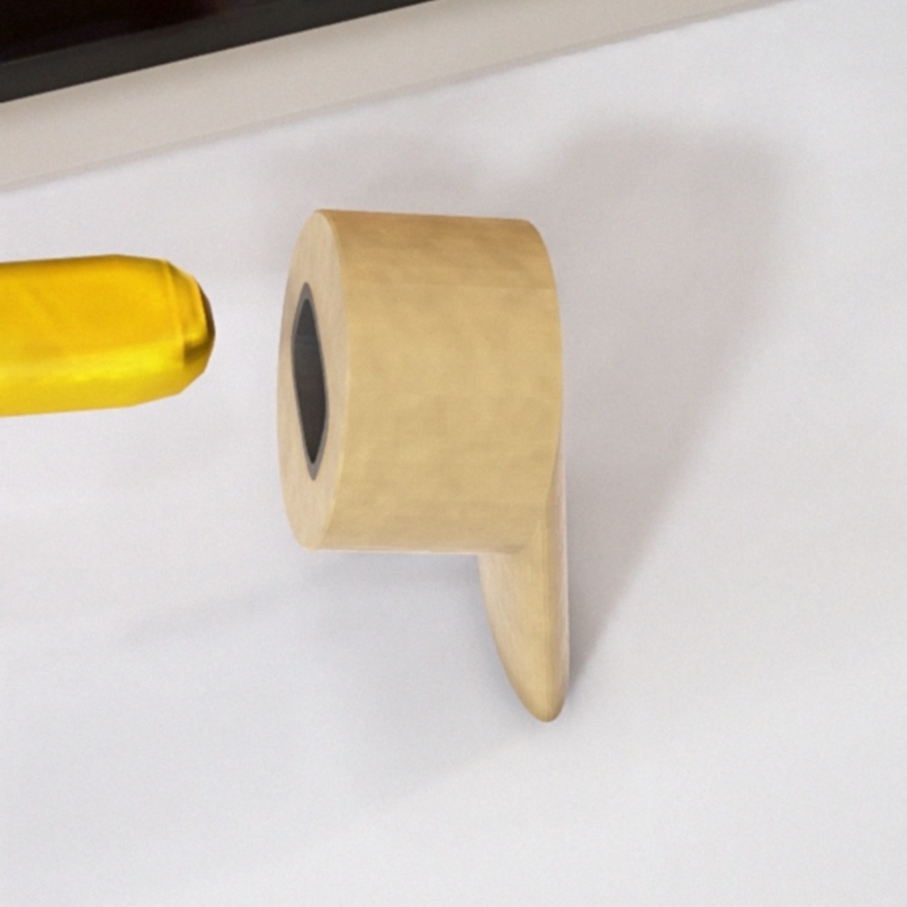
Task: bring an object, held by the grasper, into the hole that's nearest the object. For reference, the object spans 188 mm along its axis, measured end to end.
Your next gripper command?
Swing the object's back end 7.0 degrees toward the top of the picture and 3.3 degrees to the near side, pivoting on its leading end. Move the object 9.2 mm toward the bottom of the picture and 4.8 mm to the far side. Then guide it straight in.
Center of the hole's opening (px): (309, 379)
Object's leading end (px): (212, 322)
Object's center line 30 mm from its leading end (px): (33, 337)
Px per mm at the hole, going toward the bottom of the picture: 5.8
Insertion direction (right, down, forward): [0.96, 0.03, 0.27]
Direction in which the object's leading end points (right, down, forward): [0.97, -0.09, 0.22]
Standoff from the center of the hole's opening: 18.0 mm
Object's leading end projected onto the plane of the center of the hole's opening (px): (317, 326)
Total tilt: 7.7 degrees
